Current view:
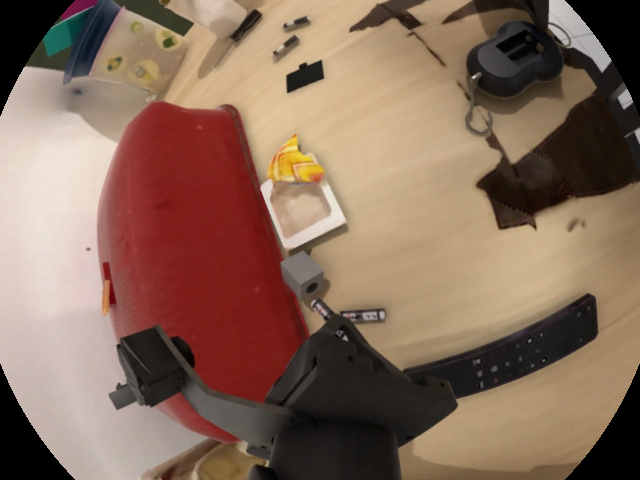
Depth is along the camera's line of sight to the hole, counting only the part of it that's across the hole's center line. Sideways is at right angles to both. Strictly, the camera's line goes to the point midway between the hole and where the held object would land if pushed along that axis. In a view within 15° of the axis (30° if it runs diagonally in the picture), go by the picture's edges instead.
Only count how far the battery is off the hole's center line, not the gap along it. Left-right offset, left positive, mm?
5.9 mm

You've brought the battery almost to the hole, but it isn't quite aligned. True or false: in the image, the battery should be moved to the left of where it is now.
False
